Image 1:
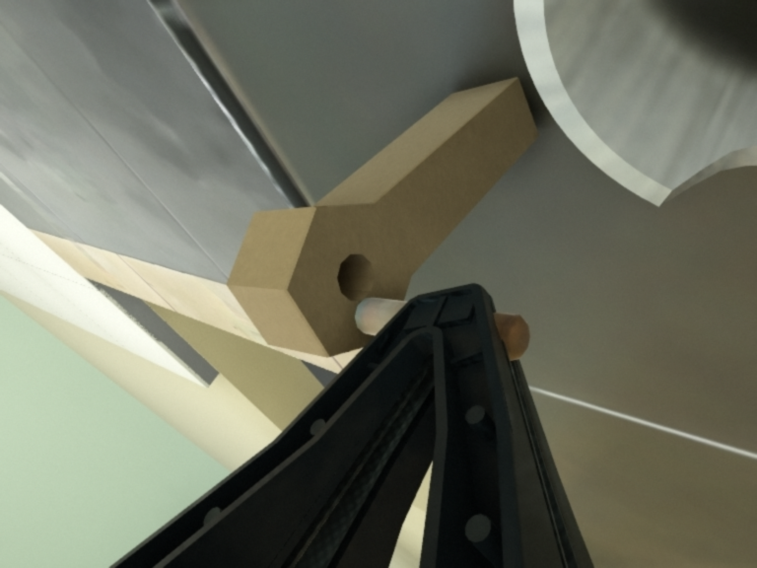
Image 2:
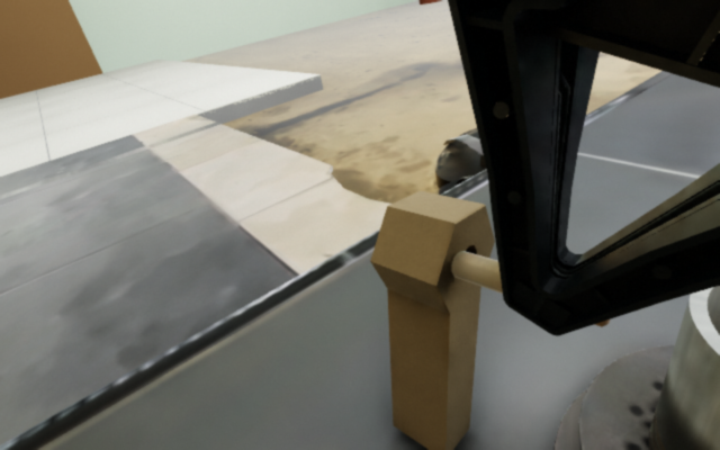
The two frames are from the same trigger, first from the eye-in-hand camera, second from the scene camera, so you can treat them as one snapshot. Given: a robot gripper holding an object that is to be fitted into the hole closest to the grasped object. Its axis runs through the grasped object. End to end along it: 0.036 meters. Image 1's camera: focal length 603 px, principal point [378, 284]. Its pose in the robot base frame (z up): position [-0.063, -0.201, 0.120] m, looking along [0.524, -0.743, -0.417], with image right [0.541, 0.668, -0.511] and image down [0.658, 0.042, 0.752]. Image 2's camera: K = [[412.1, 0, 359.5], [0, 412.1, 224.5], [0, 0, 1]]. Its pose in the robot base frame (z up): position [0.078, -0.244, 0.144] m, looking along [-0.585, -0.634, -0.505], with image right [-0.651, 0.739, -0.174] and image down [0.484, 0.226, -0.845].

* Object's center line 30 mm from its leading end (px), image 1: [486, 333]
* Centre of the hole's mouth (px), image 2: [468, 261]
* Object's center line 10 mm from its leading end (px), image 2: [492, 274]
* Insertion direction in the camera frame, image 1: [-0.67, -0.04, 0.74]
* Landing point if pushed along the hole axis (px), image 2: [455, 262]
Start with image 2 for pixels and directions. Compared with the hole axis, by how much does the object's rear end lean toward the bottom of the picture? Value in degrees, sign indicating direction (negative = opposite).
0
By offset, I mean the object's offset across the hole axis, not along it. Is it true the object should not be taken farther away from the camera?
No
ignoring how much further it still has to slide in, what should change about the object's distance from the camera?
make it farther
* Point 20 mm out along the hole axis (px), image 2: [541, 283]
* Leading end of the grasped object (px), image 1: [366, 315]
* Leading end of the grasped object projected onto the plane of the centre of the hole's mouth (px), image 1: [364, 314]
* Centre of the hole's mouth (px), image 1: [356, 277]
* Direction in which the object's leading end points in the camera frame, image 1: [-0.66, -0.06, 0.75]
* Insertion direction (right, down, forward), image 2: [-0.74, -0.23, 0.63]
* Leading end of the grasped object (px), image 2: [457, 263]
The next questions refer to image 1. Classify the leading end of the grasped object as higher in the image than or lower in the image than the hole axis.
Lower
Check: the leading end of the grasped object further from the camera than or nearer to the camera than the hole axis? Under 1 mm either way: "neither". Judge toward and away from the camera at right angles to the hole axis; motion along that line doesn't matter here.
Further
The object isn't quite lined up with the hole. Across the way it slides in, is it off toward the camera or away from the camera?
away
